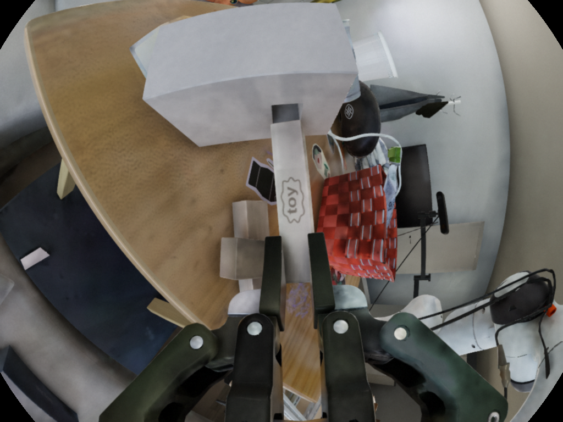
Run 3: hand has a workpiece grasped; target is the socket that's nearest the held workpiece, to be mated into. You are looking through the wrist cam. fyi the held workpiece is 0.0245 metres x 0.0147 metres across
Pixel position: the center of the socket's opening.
[286, 115]

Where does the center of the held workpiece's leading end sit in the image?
[288, 130]

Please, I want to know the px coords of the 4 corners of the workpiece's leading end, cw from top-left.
[269, 123], [300, 118], [304, 136], [279, 139]

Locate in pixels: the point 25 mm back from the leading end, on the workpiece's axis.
[293, 176]

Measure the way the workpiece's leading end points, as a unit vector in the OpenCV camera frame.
[-0.09, -1.00, 0.03]

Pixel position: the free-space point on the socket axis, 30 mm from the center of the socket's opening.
[291, 171]

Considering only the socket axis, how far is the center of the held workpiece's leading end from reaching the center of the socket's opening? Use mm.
7.2 mm

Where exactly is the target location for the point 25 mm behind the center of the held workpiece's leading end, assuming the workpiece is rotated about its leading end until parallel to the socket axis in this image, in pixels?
[293, 176]

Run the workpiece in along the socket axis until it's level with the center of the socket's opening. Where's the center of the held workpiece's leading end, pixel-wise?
[287, 118]

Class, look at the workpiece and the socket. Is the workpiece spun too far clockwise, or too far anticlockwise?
anticlockwise

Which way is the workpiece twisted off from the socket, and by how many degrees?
Counterclockwise, 9.6°

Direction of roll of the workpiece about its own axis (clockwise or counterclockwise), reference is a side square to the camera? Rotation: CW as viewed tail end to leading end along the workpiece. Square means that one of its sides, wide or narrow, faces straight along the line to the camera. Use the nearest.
Counterclockwise

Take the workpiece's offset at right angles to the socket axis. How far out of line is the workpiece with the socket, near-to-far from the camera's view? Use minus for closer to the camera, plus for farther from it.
+3.1 mm

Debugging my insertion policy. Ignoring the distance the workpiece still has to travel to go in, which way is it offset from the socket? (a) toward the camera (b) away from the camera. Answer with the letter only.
b

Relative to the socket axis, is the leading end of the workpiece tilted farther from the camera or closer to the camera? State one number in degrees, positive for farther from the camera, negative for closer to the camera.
-0.2

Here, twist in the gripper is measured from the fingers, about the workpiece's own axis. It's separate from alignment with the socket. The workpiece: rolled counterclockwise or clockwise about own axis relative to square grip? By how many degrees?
6.3° counterclockwise
